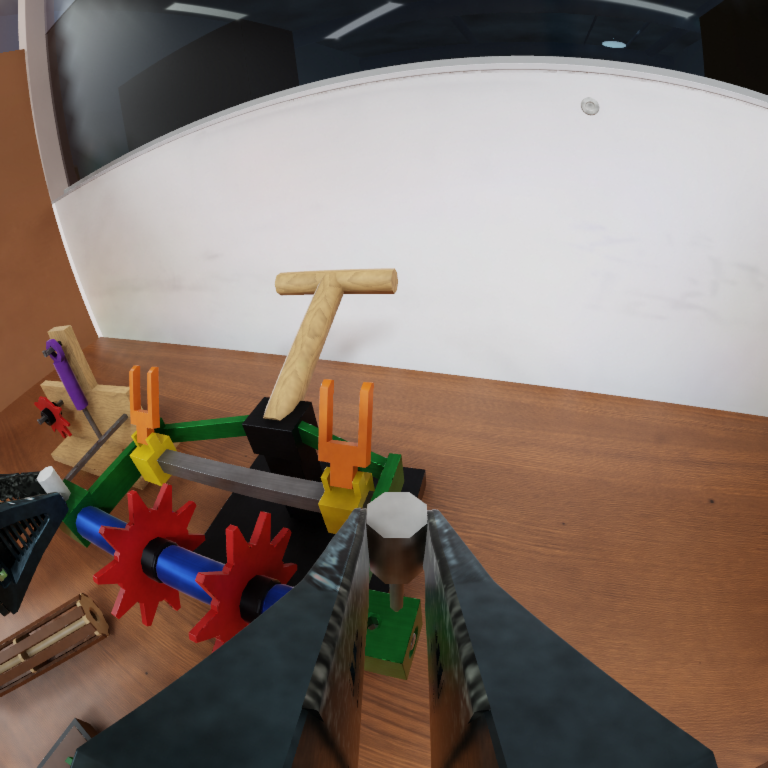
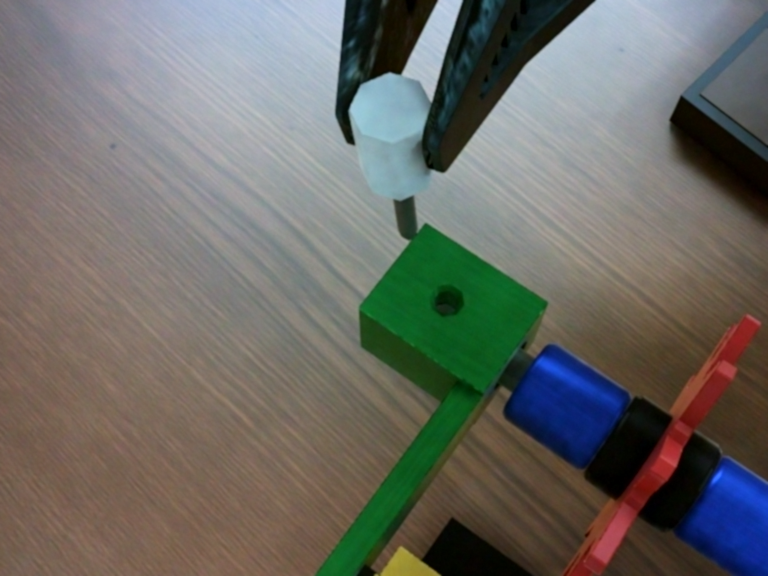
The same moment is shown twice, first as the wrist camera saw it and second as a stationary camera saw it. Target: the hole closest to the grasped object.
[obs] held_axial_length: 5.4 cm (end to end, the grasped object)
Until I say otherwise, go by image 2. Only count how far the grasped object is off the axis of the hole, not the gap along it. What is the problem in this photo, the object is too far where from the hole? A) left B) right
A
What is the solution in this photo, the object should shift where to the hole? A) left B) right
B
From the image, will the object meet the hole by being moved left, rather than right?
No
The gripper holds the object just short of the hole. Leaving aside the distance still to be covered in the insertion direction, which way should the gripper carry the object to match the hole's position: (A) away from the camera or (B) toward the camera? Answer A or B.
B
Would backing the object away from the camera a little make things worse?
Yes
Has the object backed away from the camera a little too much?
Yes
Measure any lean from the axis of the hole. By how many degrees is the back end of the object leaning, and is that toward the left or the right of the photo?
5°, toward the left.
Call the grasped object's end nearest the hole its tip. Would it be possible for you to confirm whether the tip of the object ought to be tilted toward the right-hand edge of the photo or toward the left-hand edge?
It ought to be tilted toward the left-hand edge.
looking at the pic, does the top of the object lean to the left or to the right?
left
